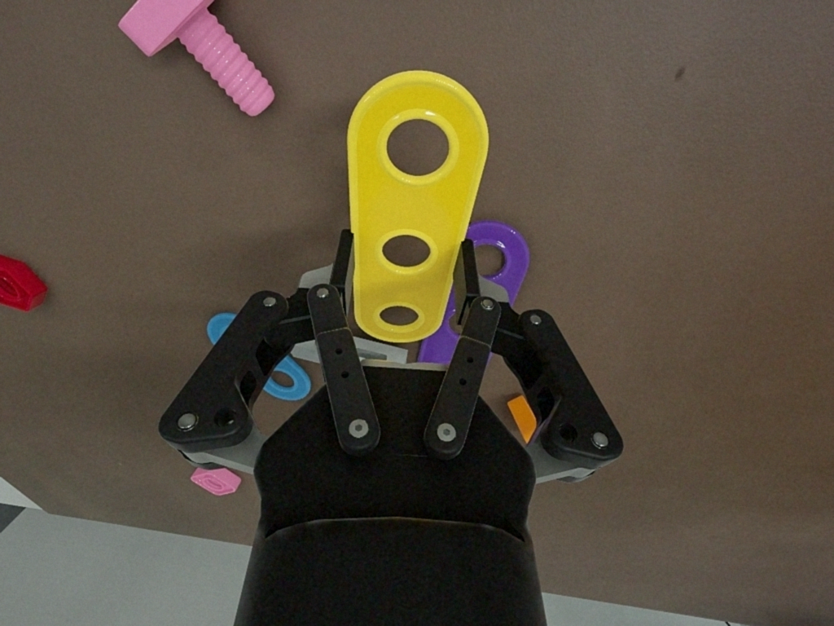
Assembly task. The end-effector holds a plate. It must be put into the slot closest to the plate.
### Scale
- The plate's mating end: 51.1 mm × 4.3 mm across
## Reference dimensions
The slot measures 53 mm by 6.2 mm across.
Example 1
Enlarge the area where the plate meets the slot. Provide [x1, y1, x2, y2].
[170, 0, 650, 480]
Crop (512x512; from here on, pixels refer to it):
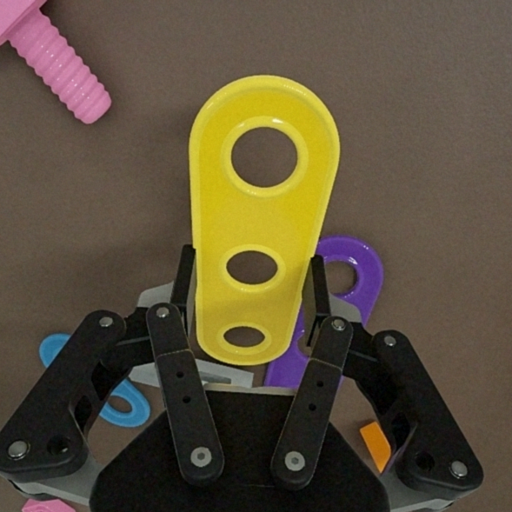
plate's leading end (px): (241, 362)
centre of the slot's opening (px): (192, 373)
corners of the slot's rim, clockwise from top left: (156, 360), (232, 378), (229, 387), (152, 368)
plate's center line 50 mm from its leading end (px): (247, 309)
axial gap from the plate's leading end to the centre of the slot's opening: 2.8 cm
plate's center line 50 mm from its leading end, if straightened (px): (243, 326)
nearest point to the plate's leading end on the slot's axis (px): (188, 358)
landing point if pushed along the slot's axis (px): (240, 378)
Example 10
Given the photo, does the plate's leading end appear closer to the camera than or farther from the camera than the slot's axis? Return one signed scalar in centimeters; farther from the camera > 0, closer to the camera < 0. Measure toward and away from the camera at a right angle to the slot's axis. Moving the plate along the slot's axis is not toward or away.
-0.6
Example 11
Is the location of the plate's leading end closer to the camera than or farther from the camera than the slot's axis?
closer
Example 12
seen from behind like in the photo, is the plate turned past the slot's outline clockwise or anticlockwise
anticlockwise
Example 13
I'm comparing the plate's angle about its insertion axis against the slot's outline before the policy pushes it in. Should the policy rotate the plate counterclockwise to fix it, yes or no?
No.
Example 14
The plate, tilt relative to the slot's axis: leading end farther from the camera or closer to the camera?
closer
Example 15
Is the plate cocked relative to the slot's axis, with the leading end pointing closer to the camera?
yes
